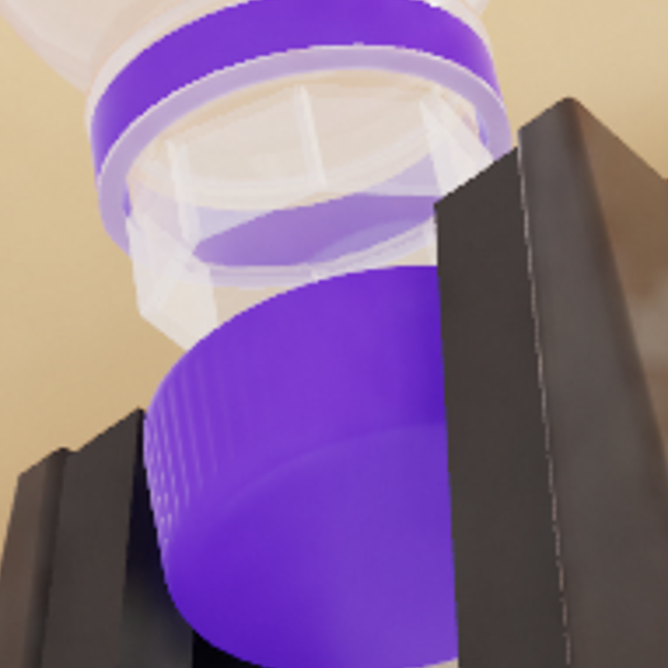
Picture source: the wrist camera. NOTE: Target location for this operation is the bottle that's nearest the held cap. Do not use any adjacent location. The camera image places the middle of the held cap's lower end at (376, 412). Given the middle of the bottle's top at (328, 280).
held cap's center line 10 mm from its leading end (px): (399, 533)
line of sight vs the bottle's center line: 61°
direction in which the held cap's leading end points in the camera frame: [-0.18, -0.69, 0.70]
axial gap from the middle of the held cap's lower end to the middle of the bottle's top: 11.0 mm
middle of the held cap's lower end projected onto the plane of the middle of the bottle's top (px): (349, 276)
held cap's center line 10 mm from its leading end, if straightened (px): (403, 544)

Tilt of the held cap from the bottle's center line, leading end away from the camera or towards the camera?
away

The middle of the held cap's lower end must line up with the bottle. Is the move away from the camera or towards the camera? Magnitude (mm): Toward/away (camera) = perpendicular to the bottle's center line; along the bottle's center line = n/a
towards, 0.1 mm

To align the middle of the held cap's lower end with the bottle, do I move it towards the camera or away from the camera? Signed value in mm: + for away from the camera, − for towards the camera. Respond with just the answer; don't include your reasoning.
-0.1
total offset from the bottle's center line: 1.5 mm
